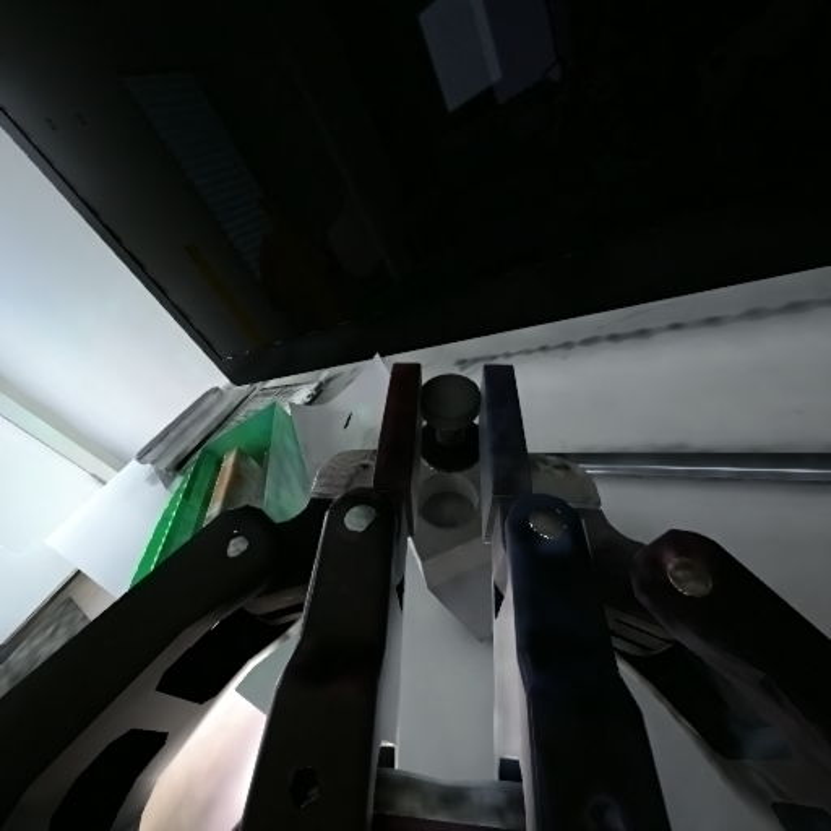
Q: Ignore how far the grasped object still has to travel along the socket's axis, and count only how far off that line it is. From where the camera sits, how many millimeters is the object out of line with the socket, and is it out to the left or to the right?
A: 2.7 mm, to the right
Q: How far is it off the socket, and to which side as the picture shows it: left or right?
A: 2.7 mm to the right
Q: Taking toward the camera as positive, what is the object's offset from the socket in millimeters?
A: -2.7 mm
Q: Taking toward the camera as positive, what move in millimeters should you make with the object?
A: 2.7 mm
